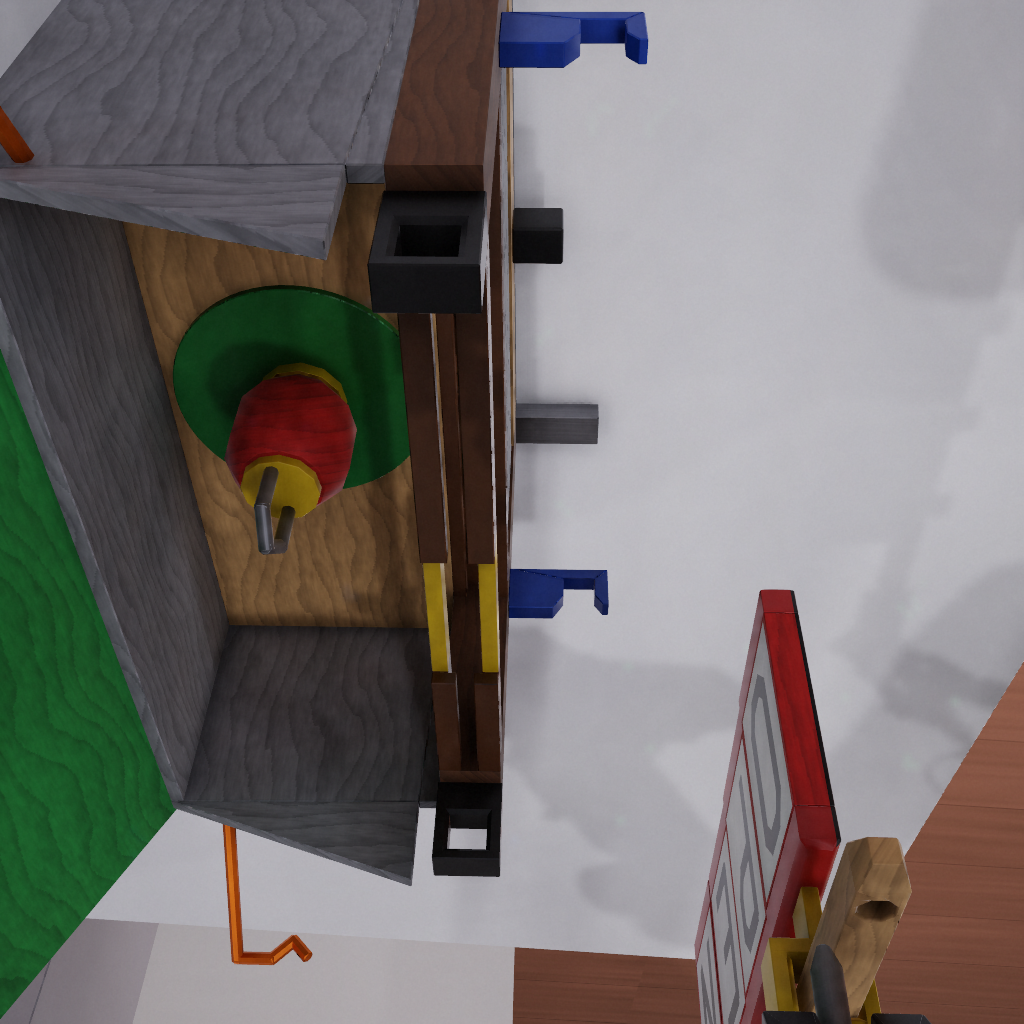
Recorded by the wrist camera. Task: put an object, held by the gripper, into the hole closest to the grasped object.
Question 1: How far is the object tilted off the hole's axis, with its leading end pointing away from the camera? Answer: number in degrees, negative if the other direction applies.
-4
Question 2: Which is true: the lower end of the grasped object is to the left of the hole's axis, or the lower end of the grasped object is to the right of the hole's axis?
left
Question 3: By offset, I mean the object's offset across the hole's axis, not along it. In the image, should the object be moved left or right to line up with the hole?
Right
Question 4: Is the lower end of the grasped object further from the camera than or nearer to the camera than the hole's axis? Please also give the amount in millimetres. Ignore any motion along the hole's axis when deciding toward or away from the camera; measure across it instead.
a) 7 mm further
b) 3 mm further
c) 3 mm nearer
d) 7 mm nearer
a
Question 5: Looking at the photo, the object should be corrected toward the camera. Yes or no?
Yes
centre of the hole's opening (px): [876, 910]
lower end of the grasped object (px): [822, 945]
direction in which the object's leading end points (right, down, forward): [0.02, -0.74, 0.67]
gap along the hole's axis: 2 mm
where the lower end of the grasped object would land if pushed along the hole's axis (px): [821, 936]
